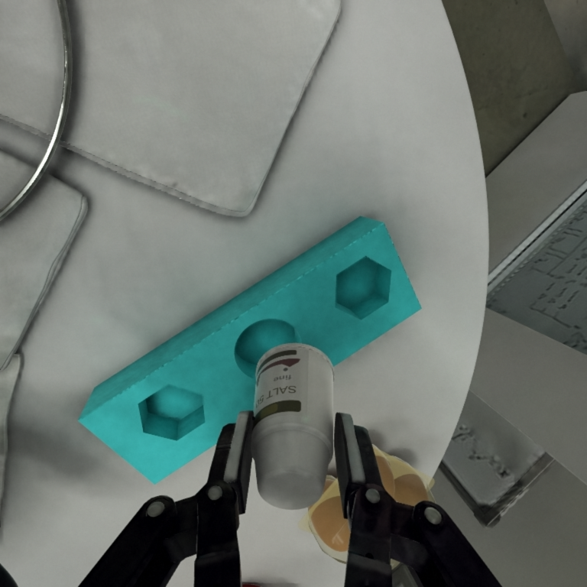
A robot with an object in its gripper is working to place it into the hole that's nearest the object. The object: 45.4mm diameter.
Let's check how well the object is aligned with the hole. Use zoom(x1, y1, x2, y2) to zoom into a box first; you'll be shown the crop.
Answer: zoom(170, 250, 500, 580)
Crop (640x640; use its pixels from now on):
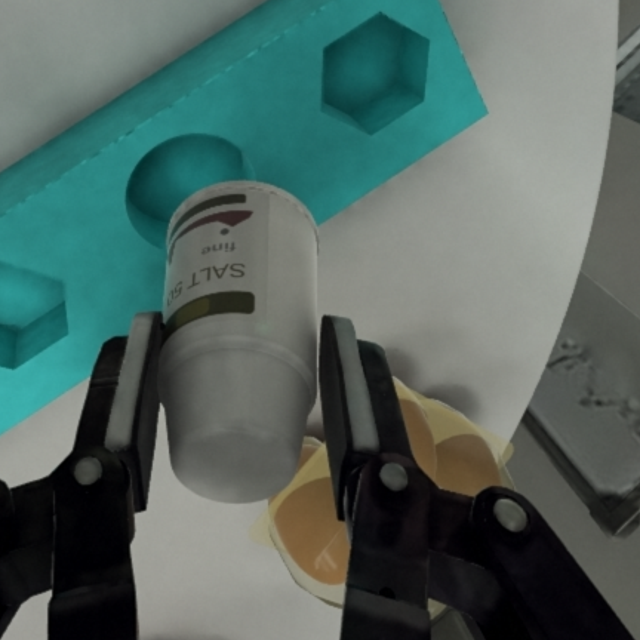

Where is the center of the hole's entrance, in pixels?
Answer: [192, 195]

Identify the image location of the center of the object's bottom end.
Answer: [242, 240]

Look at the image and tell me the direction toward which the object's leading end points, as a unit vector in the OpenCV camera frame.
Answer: [0.01, -0.49, 0.87]

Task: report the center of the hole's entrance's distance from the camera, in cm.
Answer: 23.3 cm

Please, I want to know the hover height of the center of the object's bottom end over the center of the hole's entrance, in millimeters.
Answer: 36.4

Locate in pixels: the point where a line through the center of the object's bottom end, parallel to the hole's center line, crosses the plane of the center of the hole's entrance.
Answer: [217, 183]

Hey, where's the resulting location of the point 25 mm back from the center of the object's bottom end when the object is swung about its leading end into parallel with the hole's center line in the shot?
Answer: [266, 291]

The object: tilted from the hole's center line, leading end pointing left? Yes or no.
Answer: No

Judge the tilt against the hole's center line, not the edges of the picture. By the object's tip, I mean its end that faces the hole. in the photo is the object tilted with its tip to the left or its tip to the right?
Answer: right

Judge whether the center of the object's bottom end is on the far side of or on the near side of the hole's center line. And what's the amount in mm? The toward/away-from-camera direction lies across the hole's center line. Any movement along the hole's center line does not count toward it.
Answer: 0.2 mm to the near side

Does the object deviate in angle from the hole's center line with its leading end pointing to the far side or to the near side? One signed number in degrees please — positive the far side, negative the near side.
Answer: -5

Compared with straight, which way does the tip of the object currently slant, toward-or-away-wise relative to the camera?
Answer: Toward the camera

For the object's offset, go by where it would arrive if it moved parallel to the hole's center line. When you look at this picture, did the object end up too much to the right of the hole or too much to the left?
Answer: right

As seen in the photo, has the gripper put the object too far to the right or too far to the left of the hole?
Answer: It has put it too far to the right.
